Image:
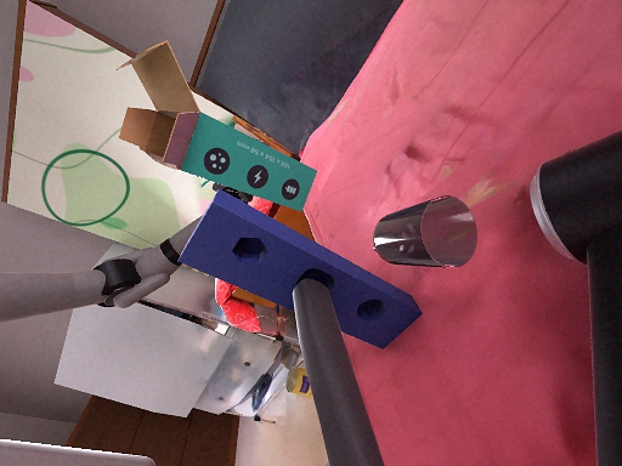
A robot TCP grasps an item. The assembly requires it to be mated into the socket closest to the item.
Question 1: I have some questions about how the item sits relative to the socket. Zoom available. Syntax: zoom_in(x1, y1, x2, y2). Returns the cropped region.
zoom_in(210, 210, 410, 410)
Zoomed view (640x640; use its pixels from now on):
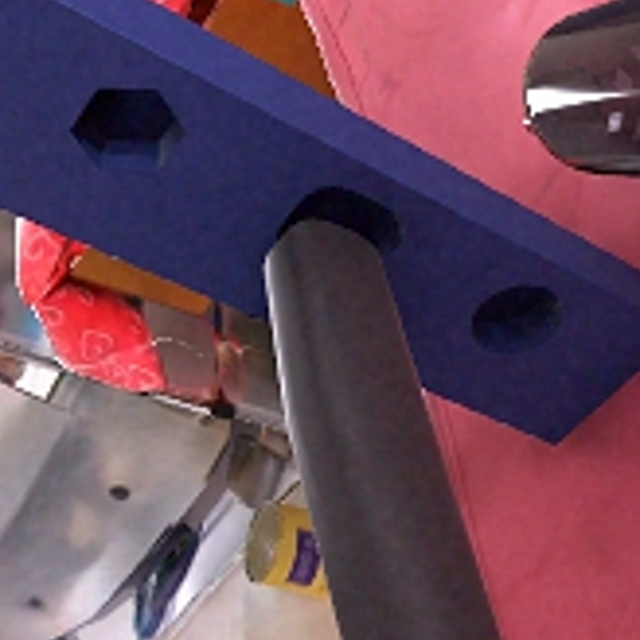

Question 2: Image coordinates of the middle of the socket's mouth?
(341, 235)

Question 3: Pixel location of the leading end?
(322, 261)

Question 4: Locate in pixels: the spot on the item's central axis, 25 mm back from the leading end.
(339, 339)

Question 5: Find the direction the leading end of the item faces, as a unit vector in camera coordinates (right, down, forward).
[-0.14, -0.44, 0.89]

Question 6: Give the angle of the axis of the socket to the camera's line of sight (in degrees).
41

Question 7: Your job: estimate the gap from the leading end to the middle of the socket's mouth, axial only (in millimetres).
3.6

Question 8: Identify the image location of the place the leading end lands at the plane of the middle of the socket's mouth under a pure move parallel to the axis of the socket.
(320, 251)

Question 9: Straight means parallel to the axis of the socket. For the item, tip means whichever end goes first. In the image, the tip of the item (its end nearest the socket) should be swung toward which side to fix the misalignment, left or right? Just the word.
right

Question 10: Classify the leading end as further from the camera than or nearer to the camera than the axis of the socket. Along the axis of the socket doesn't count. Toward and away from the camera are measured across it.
Further

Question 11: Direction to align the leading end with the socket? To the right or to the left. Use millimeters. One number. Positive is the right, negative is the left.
5.3

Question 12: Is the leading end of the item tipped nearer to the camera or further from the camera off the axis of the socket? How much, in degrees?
3° further

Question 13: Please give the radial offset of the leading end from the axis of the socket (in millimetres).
6.4
